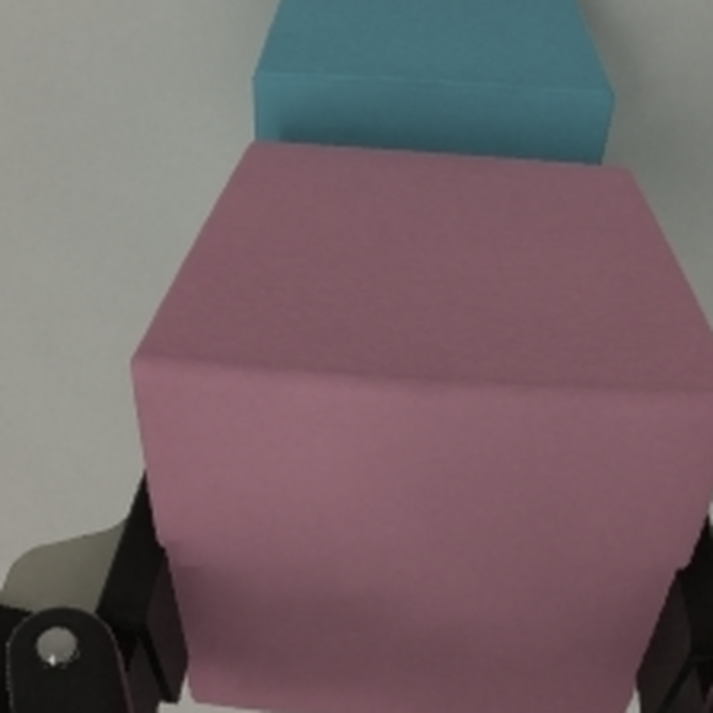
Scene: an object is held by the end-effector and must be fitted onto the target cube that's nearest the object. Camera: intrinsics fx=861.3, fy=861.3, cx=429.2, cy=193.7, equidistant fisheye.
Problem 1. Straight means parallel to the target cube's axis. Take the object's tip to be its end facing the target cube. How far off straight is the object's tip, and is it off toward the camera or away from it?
12°, away from the camera

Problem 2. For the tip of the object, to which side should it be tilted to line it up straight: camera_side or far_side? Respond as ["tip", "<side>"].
["tip", "camera_side"]

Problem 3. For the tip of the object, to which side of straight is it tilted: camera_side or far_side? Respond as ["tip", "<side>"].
["tip", "far_side"]

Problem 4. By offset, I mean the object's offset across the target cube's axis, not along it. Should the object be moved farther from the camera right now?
No

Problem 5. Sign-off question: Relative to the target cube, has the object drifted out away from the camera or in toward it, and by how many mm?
Out away from the camera, 6.4 mm

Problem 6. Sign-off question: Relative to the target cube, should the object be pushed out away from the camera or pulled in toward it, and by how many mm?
In toward the camera, 6.4 mm
